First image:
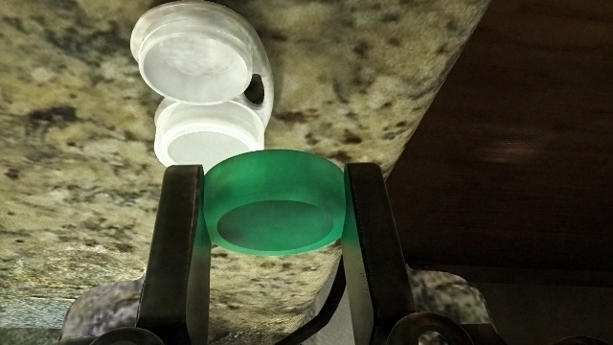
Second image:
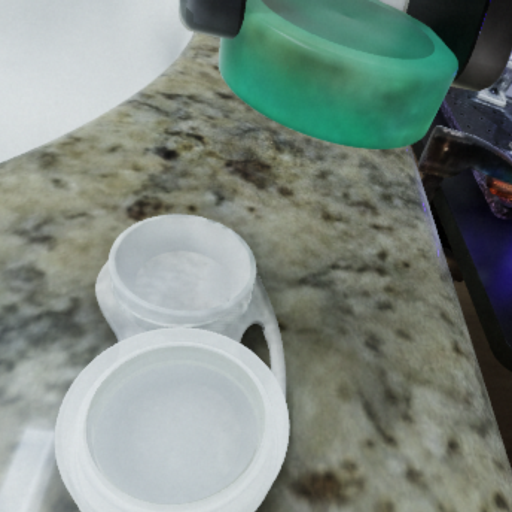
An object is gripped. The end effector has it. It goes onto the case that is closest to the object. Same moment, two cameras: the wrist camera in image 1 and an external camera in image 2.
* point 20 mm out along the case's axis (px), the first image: (190,142)
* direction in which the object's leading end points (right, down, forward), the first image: [-0.05, -0.86, 0.51]
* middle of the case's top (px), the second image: (185,259)

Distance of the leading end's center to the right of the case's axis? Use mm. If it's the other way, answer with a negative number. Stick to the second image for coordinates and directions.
18.1

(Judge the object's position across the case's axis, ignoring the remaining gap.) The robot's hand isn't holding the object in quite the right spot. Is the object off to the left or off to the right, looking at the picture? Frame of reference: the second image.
It's off to the right.
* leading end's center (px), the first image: (274,188)
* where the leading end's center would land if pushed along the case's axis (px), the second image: (281,258)

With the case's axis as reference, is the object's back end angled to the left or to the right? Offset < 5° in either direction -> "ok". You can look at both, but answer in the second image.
ok

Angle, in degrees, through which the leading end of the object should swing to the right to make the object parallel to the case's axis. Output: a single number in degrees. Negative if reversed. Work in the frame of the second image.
1
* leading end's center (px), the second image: (326,90)
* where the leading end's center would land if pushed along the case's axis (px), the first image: (274,66)
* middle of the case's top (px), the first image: (196,72)
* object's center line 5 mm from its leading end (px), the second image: (338,51)

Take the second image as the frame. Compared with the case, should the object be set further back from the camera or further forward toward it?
Further forward

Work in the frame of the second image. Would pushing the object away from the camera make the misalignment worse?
Yes
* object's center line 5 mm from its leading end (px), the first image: (275,209)

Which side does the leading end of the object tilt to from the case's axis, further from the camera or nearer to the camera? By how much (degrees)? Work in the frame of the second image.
nearer, 1°
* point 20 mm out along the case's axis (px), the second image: (189,163)
